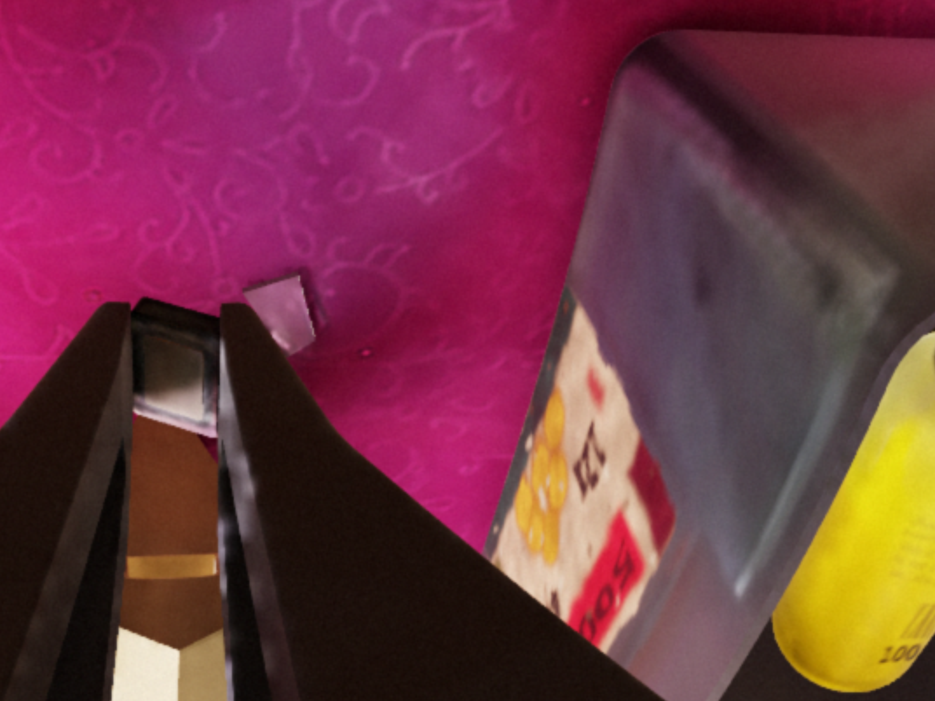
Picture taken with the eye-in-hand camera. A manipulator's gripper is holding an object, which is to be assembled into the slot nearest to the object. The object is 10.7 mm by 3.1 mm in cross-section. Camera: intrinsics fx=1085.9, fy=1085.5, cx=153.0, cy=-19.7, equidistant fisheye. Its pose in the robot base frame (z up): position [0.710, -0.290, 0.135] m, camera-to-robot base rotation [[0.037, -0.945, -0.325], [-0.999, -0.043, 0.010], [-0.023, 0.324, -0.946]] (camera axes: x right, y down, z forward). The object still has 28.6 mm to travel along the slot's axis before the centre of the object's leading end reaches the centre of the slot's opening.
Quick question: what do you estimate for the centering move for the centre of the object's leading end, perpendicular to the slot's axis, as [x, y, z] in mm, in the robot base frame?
[0.0, 0.5, -1.8]
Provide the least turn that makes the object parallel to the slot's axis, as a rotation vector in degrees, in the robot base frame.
[0, 4, -1]
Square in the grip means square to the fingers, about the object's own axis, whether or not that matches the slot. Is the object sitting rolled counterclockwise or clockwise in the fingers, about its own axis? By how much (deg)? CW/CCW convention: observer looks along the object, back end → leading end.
23° clockwise
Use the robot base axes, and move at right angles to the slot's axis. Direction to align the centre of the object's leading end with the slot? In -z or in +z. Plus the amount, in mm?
2 mm -z
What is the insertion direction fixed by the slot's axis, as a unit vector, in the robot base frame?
[-1.00, -0.03, 0.00]
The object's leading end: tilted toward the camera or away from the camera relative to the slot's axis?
away
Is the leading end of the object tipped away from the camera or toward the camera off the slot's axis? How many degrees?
4° away
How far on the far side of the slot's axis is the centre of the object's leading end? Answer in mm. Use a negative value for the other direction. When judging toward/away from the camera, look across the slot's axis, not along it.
-2
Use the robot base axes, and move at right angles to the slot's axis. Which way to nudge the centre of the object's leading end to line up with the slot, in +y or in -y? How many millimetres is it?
0 mm
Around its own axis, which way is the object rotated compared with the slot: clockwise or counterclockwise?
clockwise
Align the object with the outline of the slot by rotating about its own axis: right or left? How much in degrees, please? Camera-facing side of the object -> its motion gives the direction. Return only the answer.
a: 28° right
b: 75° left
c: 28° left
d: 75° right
a
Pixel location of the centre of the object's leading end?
(179, 419)
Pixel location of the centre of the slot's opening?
(172, 566)
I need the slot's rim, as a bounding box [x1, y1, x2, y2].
[127, 554, 216, 578]
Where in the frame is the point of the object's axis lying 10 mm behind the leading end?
(179, 355)
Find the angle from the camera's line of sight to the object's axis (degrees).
44
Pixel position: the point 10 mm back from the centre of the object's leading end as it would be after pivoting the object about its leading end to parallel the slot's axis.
(180, 351)
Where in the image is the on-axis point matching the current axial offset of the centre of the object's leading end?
(175, 408)
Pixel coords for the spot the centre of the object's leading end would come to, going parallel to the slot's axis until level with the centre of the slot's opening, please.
(175, 577)
